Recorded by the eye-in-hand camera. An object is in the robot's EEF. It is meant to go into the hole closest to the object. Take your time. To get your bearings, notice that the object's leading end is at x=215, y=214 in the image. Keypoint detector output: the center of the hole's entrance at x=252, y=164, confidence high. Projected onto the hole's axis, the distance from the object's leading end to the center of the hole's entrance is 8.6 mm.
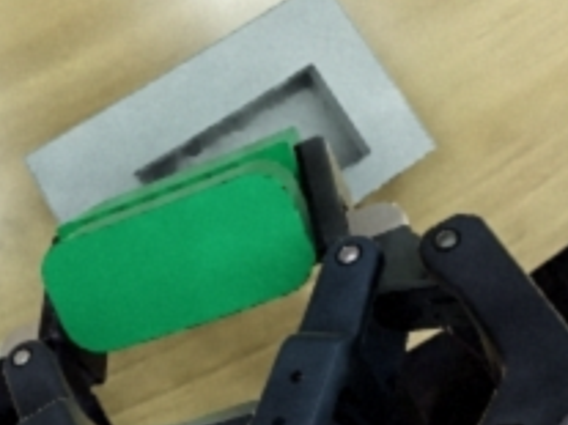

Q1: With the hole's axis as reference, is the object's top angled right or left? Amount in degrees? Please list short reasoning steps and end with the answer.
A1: Leading end at x=215, y=214
50 mm back along its center line: x=179, y=259
If it were straight, that would be at x=213, y=217
The difference has a component of 34.4 px left
At about 4.48 px/mm, that's 34.4 / 4.48 = 7.7 mm
Its top leans asin(7.7 / 50) = 9° that way, so its leading end points right
=> 9° left
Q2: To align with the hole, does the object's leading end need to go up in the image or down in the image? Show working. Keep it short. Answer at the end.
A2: Leading end at x=215, y=214, hole at x=252, y=164
Gap along the axis ≈ 8.6 mm
Pushed straight in, it lands at x=215, y=213
Its miss has a component of 48.7 px down in the image
Scale that way ≈ 3.25 px/mm
Offset = 48.7 / 3.25 = 15.0 mm
=> Up
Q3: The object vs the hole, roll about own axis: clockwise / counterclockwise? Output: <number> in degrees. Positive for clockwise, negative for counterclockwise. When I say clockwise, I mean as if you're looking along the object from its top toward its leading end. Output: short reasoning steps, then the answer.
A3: Across its leading end, its midline runs from x=194, y=165 to x=236, y=261
Matched to the hole, that would run from x=186, y=169 to x=244, y=257
So it's rolled about 10° clockwise
=> 10
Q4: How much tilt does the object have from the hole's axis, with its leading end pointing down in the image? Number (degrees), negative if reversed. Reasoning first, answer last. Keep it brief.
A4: Leading end at x=215, y=214
50 mm back along its center line: x=179, y=259
If it were straight, that would be at x=213, y=217
The difference has a component of 43.1 px down in the image
At about 4.37 px/mm, that's 43.1 / 4.37 = 9.9 mm
Its top leans asin(9.9 / 50) = 11° that way, so its leading end points up in the image
=> -11
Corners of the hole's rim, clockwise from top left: x=131, y=173, x=312, y=62, x=372, y=152, x=190, y=268
